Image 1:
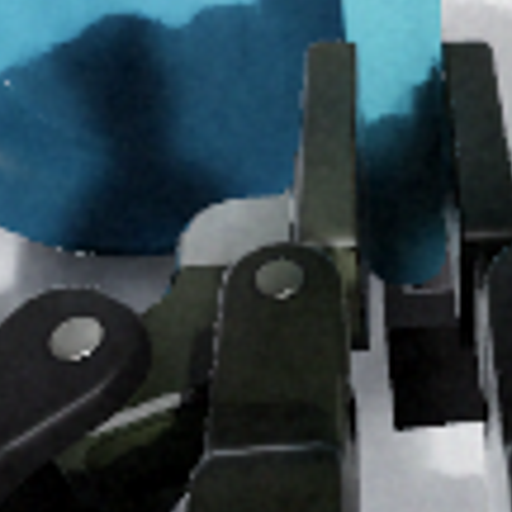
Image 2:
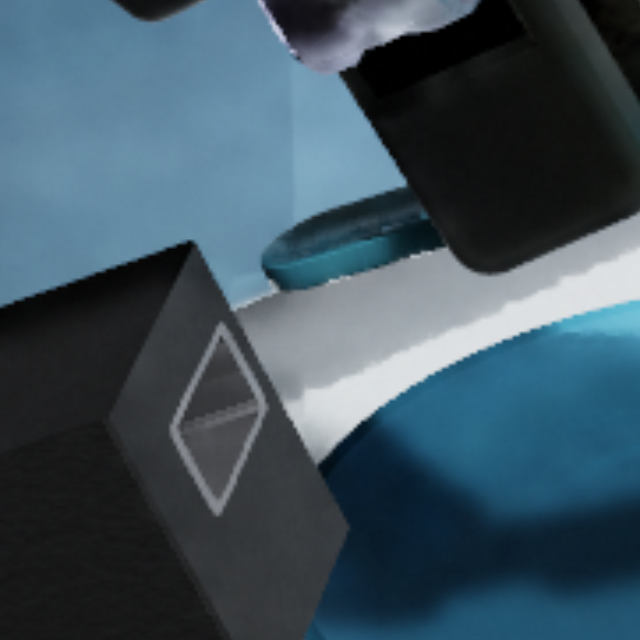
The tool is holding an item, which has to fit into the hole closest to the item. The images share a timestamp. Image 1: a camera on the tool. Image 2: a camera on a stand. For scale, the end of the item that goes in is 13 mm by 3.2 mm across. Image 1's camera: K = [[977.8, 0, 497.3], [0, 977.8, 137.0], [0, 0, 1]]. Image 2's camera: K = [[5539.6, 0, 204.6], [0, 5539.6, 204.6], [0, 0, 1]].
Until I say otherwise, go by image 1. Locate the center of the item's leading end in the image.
(406,280)
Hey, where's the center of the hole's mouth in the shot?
(463,266)
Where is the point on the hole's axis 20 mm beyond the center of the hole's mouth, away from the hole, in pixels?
(461,178)
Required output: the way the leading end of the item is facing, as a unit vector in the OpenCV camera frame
[-0.01, 0.81, 0.59]
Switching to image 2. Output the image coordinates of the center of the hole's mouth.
(219,418)
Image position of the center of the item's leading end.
(267,264)
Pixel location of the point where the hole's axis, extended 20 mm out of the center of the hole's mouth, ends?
(401,357)
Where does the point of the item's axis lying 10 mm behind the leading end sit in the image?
(358,236)
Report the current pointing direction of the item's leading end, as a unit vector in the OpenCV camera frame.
[-0.87, 0.27, 0.40]
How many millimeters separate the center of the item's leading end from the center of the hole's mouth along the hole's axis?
7.5 mm
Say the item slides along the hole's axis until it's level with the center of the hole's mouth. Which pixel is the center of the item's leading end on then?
(200,287)
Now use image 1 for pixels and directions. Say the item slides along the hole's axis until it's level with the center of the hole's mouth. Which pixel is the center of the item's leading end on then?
(409,312)
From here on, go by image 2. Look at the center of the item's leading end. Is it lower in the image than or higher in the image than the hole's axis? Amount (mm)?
12.6 mm higher
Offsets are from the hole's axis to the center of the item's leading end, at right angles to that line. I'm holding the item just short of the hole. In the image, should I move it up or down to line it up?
down
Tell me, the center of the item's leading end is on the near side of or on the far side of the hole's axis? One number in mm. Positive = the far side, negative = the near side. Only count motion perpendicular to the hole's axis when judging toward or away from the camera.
5.6
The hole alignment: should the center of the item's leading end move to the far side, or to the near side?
Near side
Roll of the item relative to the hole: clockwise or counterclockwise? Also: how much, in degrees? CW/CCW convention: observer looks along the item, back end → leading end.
4° clockwise
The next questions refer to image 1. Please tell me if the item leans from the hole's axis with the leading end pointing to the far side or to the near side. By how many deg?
2° to the near side
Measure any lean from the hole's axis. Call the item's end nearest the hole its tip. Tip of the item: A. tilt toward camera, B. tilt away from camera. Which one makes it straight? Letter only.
B
